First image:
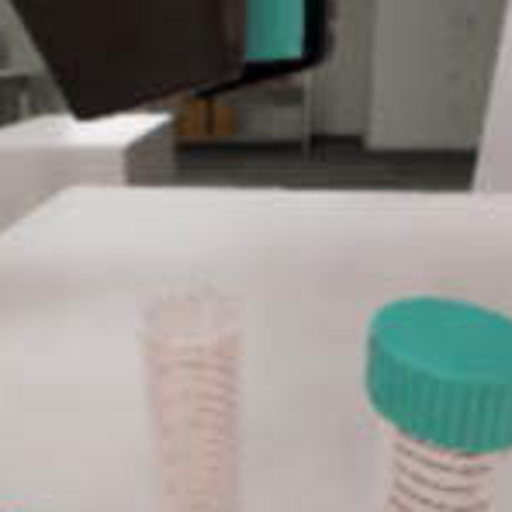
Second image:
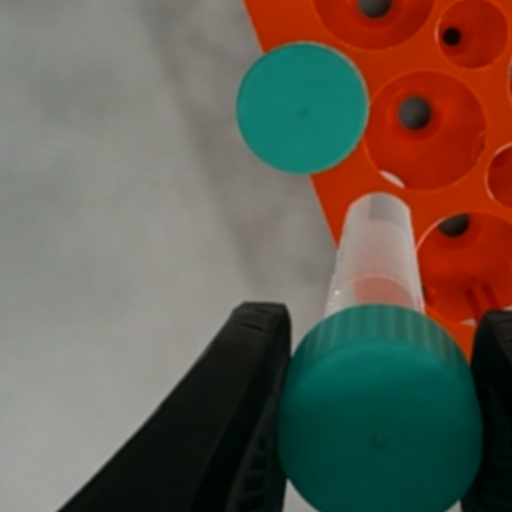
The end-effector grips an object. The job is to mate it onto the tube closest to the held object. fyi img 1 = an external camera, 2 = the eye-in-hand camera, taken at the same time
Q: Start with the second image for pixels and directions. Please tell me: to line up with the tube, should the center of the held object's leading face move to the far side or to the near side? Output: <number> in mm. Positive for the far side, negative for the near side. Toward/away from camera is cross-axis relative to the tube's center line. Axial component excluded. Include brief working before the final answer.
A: The second image: leading end at (378, 392), tube at (374, 318)
The first image: leading end at (215, 59), tube at (190, 314)
Let g be the gap along the axis, d the offset away from the second image's camera, and s the offset to the right in the second image
s ≈ 0.7 mm
In the second image it looks 8.2 mm out along the axis: 0.36 g + 0.93 d - 0.01 s = 8.2
In the first image it looks 31.5 mm out along the axis: 0.87 g + 0.27 d - 0.41 s = 31.5
Solving: g = 38.4 mm, d = -6.0 mm
Answer: 6.0
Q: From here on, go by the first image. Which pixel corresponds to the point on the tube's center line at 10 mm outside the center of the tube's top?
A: (188, 254)
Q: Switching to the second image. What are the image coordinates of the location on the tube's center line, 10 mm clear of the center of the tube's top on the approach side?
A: (374, 341)
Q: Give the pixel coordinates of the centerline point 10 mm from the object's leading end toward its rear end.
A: (378, 438)
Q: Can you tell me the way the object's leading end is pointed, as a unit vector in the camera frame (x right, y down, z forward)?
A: [0.08, -0.16, 0.98]
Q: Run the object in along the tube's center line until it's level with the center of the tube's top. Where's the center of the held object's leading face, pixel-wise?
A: (379, 285)
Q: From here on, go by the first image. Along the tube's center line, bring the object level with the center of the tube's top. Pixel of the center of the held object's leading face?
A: (220, 326)
